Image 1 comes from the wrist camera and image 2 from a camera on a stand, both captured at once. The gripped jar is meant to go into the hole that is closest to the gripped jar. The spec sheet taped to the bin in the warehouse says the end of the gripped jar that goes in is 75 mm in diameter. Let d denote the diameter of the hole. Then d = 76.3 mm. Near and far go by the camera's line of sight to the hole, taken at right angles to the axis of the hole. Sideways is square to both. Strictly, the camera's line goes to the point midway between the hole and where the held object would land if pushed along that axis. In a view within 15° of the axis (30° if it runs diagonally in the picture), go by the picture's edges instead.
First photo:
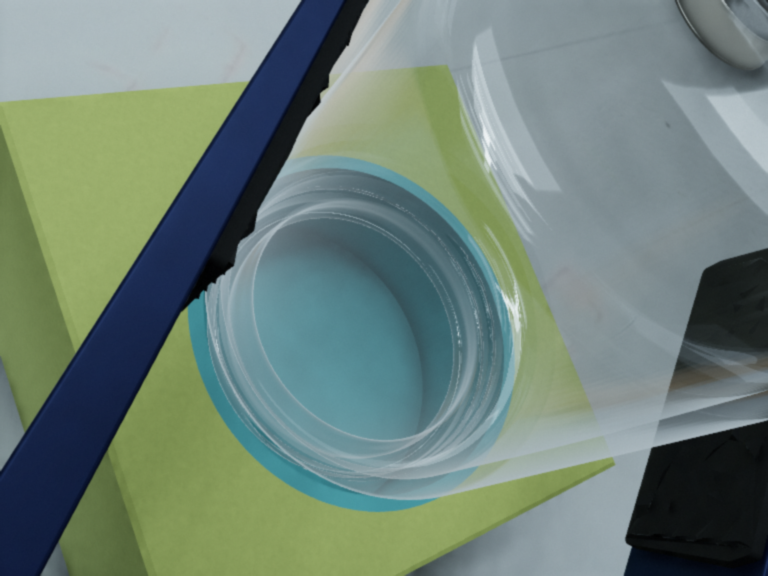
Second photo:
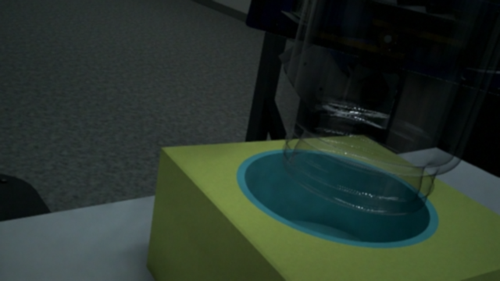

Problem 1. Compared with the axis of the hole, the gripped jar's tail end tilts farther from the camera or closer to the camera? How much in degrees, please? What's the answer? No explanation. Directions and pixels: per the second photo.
Farther, 2°
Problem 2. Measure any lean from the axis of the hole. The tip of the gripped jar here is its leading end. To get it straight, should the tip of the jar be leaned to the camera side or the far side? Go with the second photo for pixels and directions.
Lean it 2° to the far side.
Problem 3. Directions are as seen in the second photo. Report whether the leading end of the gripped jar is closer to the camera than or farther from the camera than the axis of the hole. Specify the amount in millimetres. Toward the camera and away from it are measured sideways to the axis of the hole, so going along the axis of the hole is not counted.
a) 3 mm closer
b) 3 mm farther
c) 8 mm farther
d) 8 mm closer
c
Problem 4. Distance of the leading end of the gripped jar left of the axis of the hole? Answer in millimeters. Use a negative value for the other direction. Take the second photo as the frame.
-5
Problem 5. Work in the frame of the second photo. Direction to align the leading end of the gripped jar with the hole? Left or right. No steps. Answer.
Left
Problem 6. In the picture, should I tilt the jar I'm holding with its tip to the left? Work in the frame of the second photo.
No
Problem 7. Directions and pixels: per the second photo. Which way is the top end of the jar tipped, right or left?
It's tipped right.
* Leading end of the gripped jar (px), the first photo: (343, 335)
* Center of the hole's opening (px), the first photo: (367, 322)
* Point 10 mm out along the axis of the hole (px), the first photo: (390, 308)
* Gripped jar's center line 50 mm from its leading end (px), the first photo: (469, 252)
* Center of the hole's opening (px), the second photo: (336, 190)
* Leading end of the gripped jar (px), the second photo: (352, 179)
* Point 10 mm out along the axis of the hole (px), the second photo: (341, 168)
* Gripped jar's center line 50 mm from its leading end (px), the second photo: (388, 65)
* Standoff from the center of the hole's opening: 3 mm
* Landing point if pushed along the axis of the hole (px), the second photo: (350, 186)
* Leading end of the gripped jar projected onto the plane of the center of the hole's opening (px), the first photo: (336, 339)
